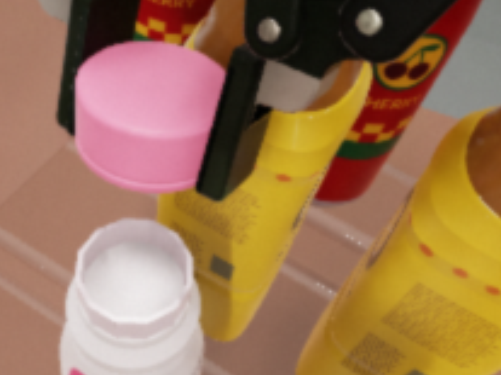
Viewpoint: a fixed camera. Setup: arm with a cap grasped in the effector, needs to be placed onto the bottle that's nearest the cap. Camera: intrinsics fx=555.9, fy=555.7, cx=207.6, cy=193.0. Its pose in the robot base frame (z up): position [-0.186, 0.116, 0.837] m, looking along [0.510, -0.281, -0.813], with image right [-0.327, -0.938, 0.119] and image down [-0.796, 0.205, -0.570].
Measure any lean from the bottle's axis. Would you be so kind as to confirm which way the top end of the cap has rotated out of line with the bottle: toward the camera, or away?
Away

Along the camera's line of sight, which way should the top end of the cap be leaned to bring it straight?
Toward the camera
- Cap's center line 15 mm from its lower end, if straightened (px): (154, 102)

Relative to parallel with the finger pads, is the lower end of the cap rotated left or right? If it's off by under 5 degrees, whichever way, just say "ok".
ok
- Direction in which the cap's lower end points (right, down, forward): [-0.14, 0.69, 0.71]

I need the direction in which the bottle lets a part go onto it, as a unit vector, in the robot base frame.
[0.00, 0.00, -1.00]

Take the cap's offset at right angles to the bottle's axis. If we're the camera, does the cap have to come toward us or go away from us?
toward us

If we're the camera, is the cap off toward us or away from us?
away from us
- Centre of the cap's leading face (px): (152, 141)

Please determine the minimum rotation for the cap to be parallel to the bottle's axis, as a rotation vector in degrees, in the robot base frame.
[-4, -8, 0]

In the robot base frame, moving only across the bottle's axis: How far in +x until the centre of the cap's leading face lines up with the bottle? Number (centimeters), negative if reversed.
-1.97
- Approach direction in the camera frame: [-0.12, 0.57, 0.81]

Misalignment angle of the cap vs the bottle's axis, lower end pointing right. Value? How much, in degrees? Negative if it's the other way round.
-1
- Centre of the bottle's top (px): (135, 267)

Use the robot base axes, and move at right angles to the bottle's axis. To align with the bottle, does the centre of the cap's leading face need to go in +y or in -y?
+y
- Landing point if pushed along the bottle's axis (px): (148, 205)
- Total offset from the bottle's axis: 2.19 cm
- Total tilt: 9 degrees
